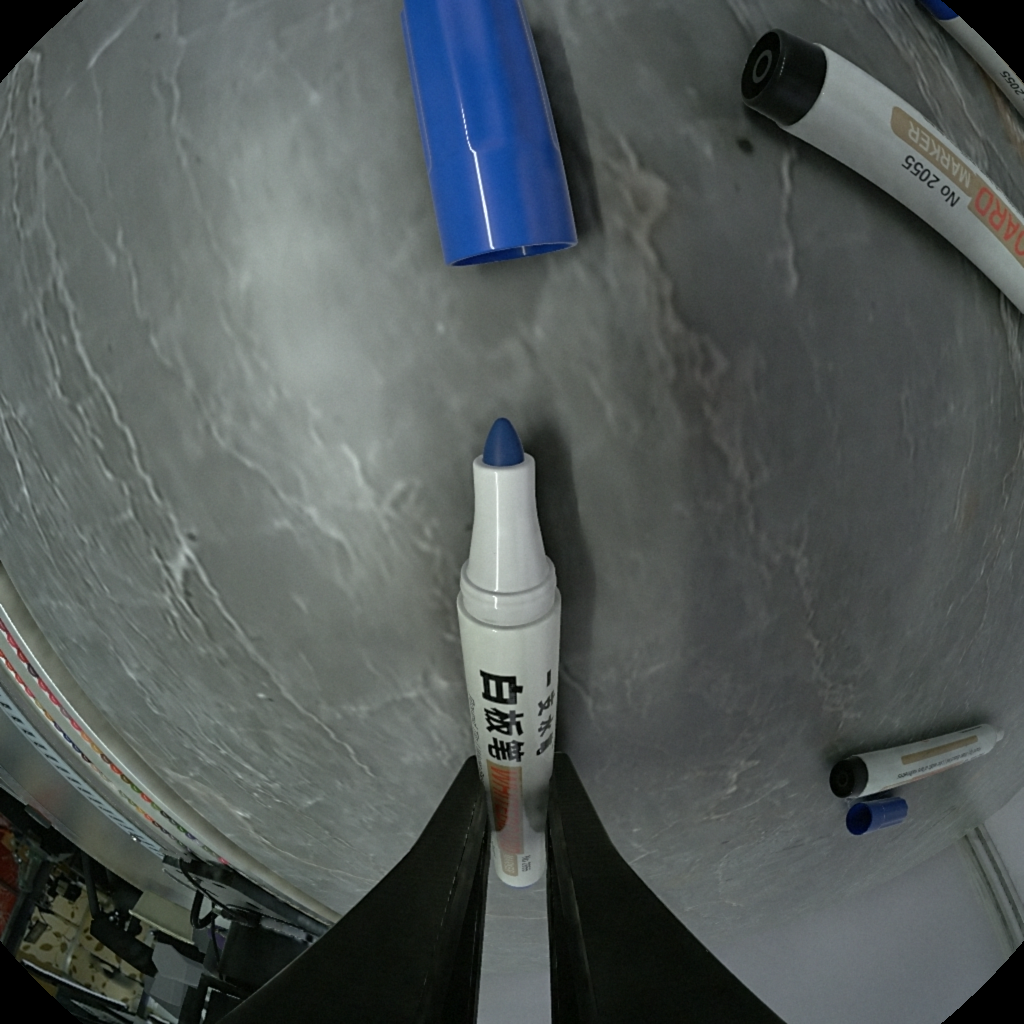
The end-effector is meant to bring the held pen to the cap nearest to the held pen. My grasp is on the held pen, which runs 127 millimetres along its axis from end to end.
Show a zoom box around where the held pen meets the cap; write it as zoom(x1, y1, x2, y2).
zoom(70, 100, 640, 670)
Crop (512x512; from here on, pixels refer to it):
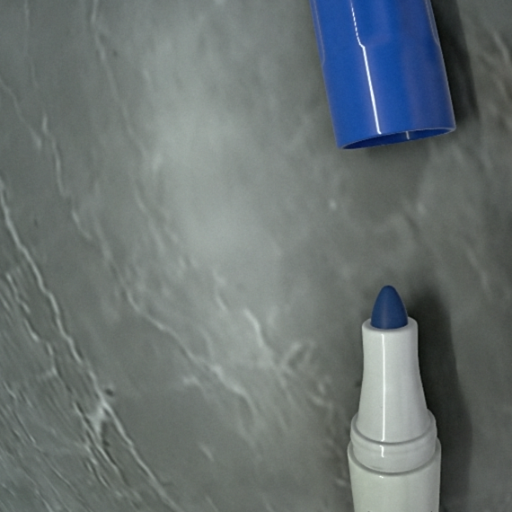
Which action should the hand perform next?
Tilt the held pen's back end 8° right, pivoting on its leading end. Shift the held pen 4 mm right and 2 mm away from the camera. Then guide it straight in.
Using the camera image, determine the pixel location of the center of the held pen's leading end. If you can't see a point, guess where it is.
[388, 285]
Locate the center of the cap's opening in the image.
[396, 138]
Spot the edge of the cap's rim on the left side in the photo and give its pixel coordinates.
[344, 148]
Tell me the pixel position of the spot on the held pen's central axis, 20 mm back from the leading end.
[393, 424]
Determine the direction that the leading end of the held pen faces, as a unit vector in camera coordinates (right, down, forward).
[-0.03, -0.90, -0.44]
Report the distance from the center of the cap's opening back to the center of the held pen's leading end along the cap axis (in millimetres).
17
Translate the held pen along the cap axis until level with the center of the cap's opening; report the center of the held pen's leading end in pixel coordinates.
[361, 143]
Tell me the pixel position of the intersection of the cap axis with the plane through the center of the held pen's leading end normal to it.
[420, 275]
